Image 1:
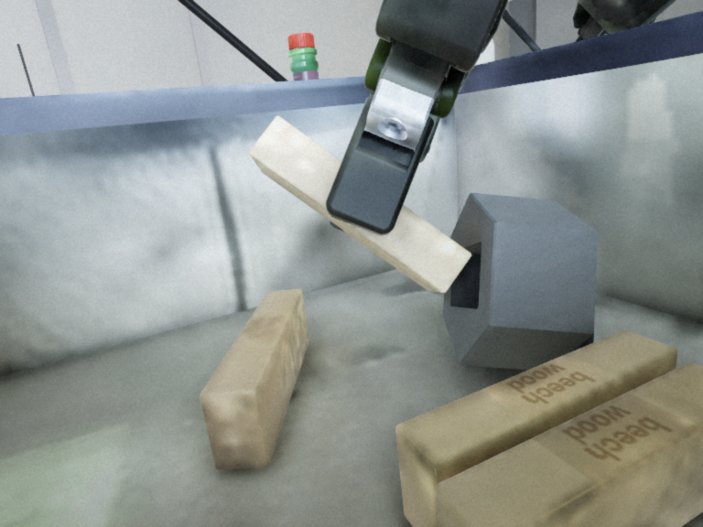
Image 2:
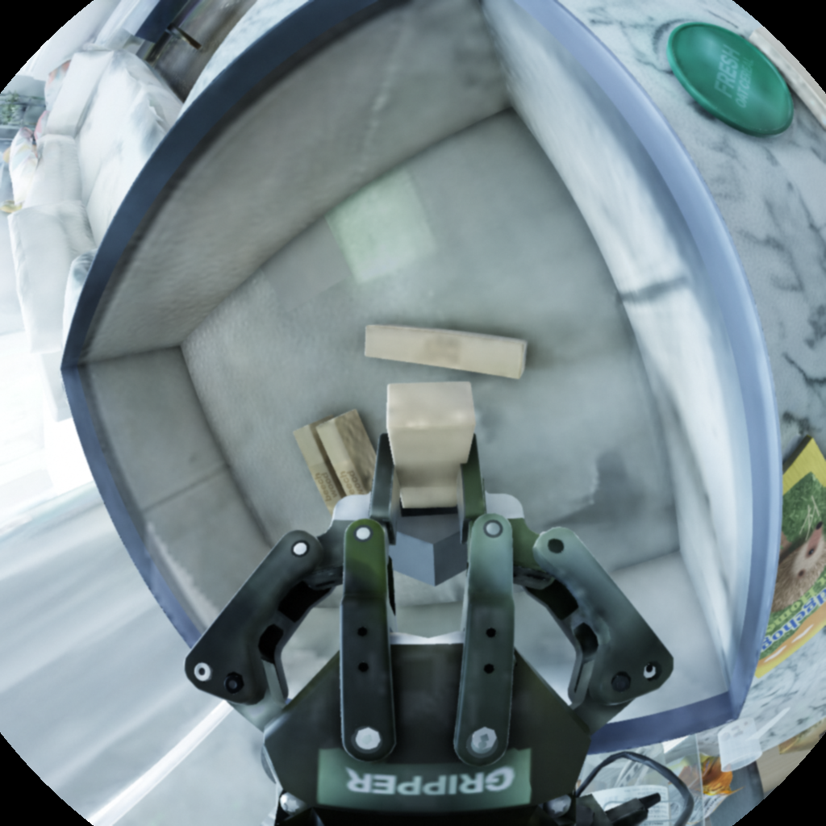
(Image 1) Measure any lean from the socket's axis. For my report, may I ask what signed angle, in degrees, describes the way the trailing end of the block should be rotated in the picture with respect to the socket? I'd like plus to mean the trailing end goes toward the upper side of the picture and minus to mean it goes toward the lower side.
-31°

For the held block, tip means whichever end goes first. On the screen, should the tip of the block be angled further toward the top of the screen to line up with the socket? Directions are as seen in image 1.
Yes

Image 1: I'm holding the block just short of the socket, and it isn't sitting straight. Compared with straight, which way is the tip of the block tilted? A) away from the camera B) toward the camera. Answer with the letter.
B
